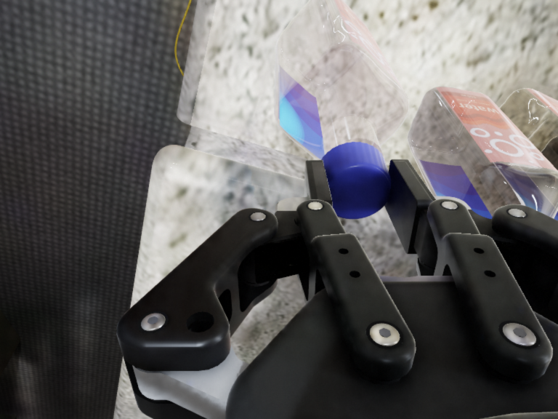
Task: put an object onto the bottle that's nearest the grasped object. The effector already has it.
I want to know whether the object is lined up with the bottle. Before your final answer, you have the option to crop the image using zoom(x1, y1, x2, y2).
zoom(300, 100, 420, 220)
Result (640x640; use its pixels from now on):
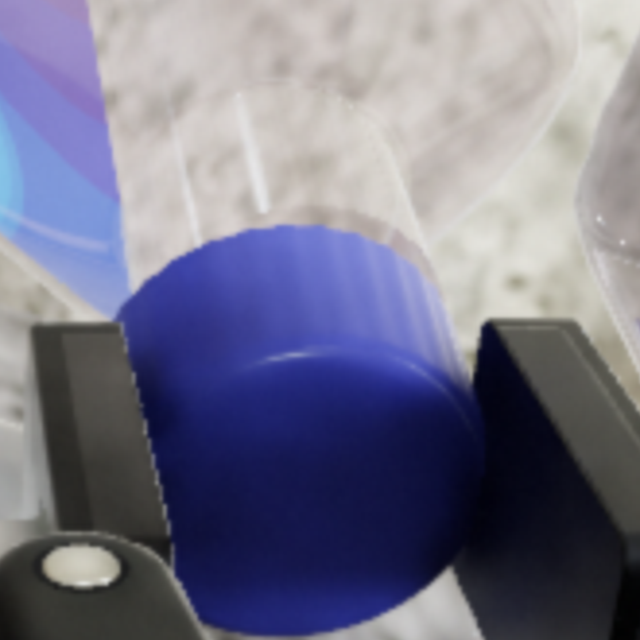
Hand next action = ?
Shift the object 2 mm to the right and 2 mm nearer to the camera. Then guide it straight on.
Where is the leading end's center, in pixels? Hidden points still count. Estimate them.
(273, 384)
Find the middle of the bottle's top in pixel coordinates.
(292, 338)
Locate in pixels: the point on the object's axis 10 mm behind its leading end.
(289, 454)
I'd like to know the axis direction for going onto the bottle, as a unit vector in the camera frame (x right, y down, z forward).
[0.00, -0.64, 0.77]
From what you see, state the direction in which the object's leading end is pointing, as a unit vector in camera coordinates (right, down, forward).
[0.00, -0.64, 0.77]
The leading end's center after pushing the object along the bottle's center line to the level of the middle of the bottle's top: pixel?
(268, 365)
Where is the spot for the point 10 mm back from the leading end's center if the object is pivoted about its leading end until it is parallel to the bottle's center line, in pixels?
(290, 454)
